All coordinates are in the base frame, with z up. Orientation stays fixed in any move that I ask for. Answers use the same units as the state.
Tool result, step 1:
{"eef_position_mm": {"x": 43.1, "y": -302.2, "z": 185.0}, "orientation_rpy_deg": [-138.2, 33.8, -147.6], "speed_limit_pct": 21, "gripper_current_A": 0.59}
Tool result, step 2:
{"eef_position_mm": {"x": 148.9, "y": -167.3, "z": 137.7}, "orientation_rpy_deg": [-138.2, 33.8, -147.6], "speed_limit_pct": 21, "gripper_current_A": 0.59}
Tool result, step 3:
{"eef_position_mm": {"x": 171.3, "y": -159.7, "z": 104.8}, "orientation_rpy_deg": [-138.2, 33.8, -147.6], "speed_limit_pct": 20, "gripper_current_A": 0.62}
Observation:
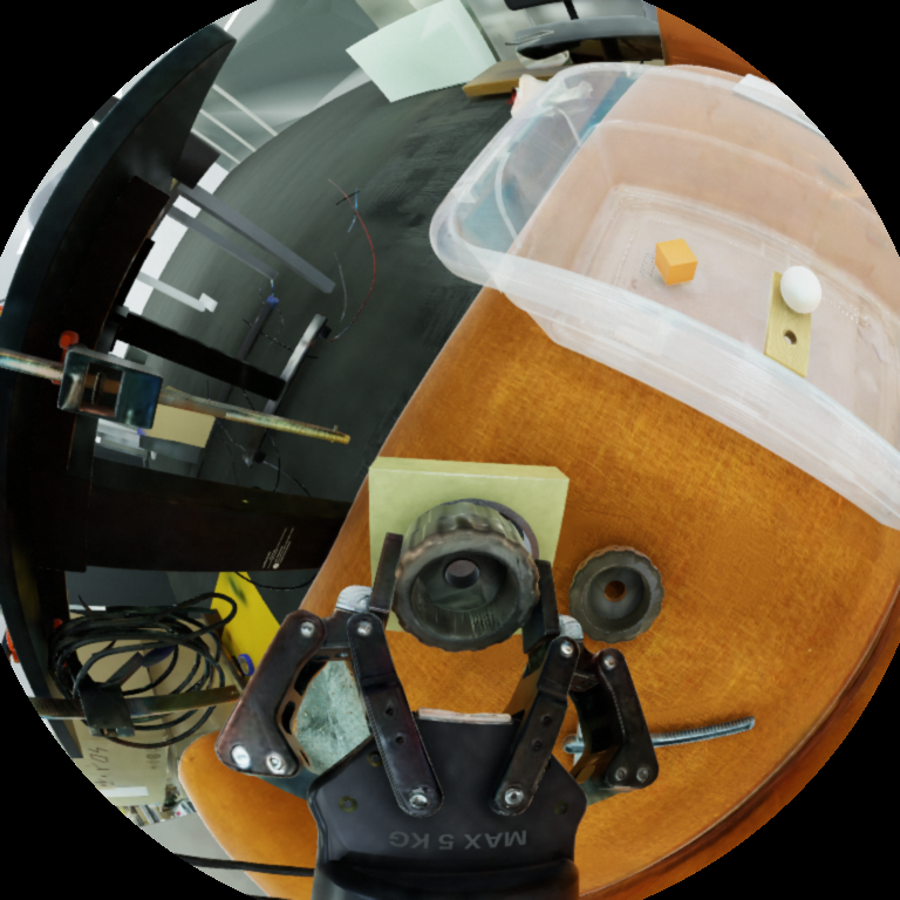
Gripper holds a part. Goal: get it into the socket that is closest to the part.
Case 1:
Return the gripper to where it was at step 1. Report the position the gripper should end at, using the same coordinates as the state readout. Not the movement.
{"x": 43.1, "y": -302.2, "z": 185.0}
